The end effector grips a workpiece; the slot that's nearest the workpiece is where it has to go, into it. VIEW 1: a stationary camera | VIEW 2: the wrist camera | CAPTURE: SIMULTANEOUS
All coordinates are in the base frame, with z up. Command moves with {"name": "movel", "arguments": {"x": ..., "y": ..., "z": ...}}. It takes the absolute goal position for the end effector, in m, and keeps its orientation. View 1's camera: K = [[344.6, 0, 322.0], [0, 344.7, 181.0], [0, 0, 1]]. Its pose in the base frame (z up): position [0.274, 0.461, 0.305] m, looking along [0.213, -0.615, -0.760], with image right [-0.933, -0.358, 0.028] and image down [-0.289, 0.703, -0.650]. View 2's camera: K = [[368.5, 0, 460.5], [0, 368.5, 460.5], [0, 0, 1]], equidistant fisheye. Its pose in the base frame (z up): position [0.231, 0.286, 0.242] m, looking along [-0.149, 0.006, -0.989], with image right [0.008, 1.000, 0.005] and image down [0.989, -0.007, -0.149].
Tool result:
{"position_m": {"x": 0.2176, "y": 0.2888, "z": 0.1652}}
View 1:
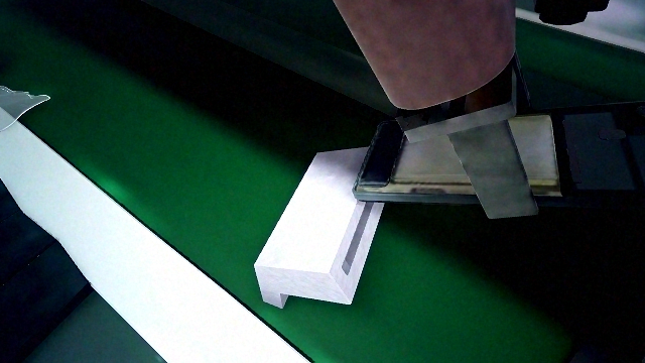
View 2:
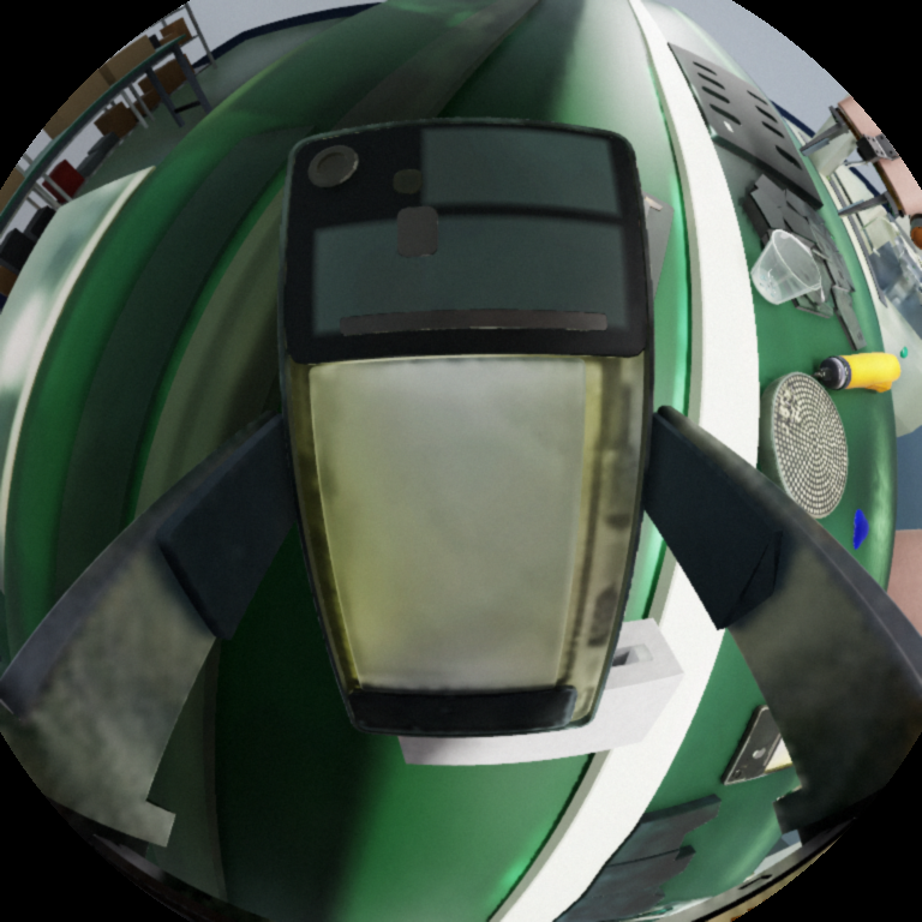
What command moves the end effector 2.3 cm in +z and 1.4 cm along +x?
{"name": "movel", "arguments": {"x": 0.2316, "y": 0.2888, "z": 0.1882}}
